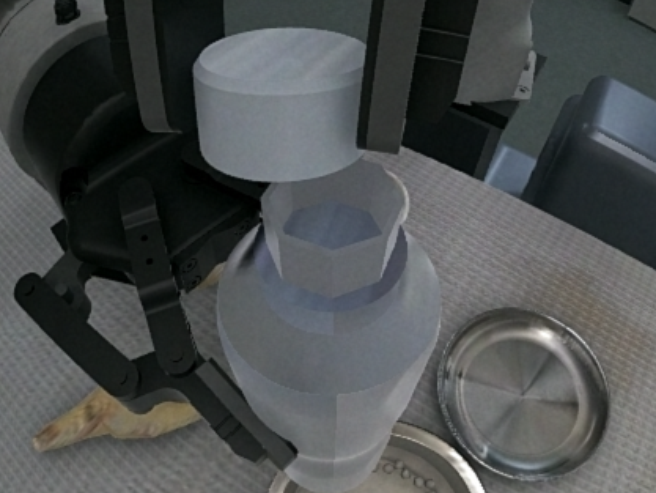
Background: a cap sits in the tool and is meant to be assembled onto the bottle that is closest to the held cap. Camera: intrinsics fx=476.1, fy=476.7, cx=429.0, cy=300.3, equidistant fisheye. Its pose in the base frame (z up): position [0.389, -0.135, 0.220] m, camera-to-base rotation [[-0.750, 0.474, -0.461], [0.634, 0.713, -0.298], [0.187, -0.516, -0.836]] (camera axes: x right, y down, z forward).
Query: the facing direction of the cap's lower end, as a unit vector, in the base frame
[0.11, 0.15, -0.98]
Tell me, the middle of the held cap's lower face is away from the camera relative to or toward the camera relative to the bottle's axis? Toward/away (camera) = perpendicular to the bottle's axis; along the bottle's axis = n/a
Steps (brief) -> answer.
Lower end at (284, 135), bottle at (332, 197)
Gap along the axis ≈ 5.7 mm
Pushed straight on, it lands at (285, 158)
Its miss has a component of 40.8 px away from the camera
Scale that way ≈ 3.74 px/mm
Offset = 40.8 / 3.74 = 10.9 mm
Final answer: Away
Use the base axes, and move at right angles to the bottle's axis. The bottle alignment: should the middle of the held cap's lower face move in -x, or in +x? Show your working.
Move right ≈ 8.8 mm, along [-0.86, 0.51, 0.00]
Move away from the camera ≈ -10.9 mm, along [-0.51, -0.86, 0.00]
x: 8.8 × -0.86 + -10.9 × -0.51 = -2.0 mm
Final answer: -x
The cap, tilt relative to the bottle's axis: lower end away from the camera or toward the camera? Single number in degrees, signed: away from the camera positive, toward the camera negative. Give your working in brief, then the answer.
Lower end at (284, 135)
10 mm back along its center line: (284, 85)
If it were straight, that would be at (283, 90)
The difference has a component of 5.9 px away from the camera
At about 3.16 px/mm, that's 5.9 / 3.16 = 1.9 mm
Its upper end leans asin(1.9 / 10) = 11° that way, so its lower end points toward the camera
Final answer: -11
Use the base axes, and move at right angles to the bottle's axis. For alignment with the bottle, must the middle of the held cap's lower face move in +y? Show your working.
Move right ≈ 8.8 mm, along [-0.86, 0.51, 0.00]
Move away from the camera ≈ -10.9 mm, along [-0.51, -0.86, 0.00]
y: 8.8 × 0.51 + -10.9 × -0.86 = 13.9 mm
Final answer: Yes
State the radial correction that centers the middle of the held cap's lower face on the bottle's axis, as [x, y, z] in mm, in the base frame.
[-2.0, 13.9, 0.0]
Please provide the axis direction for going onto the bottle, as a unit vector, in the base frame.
[0.00, 0.00, -1.00]
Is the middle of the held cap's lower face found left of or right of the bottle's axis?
Left
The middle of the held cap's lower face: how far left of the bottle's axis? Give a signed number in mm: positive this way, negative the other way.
8.8
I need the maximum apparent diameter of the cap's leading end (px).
168 px
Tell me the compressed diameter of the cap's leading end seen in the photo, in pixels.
81 px
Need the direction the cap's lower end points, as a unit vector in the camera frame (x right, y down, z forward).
[-0.17, 0.67, 0.73]
